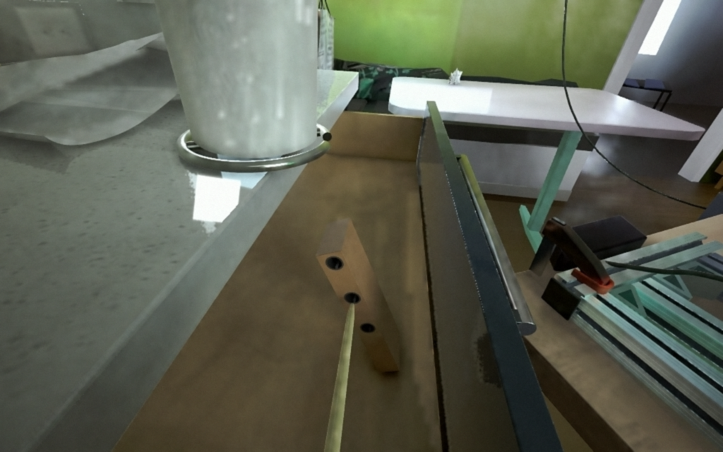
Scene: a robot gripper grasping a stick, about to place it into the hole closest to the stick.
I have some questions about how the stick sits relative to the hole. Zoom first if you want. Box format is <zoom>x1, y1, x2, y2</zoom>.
<zoom>310, 260, 410, 360</zoom>
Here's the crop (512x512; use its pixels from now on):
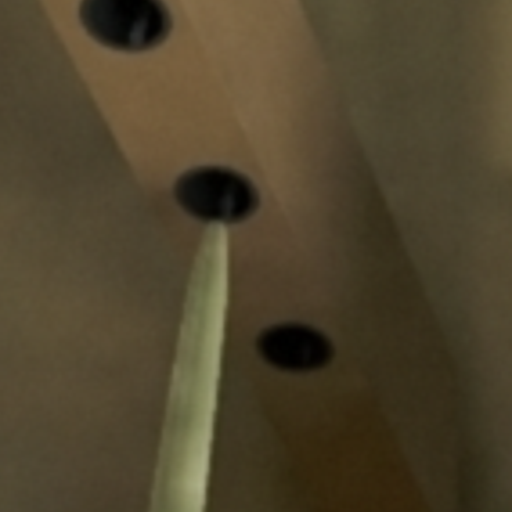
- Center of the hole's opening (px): (216, 195)
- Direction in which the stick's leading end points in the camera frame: [0.05, -0.29, 0.96]
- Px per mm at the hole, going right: 6.6
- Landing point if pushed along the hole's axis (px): (223, 184)
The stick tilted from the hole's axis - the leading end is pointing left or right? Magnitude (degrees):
Left, 1.0°
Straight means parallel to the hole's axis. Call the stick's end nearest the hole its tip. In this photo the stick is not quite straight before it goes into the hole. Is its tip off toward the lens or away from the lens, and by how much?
Away from the lens, 17.7°
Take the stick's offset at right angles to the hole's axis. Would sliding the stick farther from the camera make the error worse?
No
